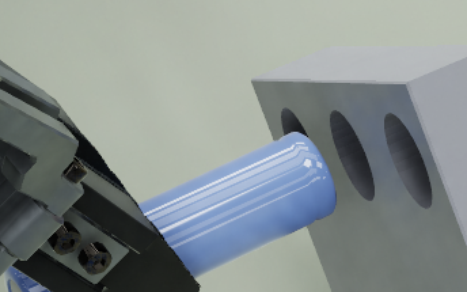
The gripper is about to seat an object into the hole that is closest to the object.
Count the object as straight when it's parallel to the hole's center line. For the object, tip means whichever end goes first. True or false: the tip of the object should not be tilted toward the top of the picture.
True

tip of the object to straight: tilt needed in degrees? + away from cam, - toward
-3°
